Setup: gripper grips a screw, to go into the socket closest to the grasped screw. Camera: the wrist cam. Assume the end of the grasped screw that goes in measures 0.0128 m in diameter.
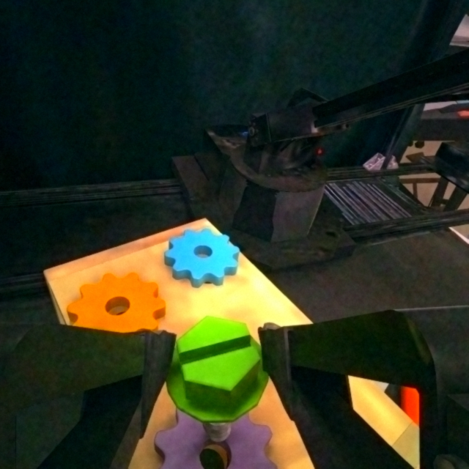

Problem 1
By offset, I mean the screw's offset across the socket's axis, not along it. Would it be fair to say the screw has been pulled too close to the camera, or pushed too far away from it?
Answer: pushed
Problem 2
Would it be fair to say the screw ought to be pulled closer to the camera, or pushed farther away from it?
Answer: pulled
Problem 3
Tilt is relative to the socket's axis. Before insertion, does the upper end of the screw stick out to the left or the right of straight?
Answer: left
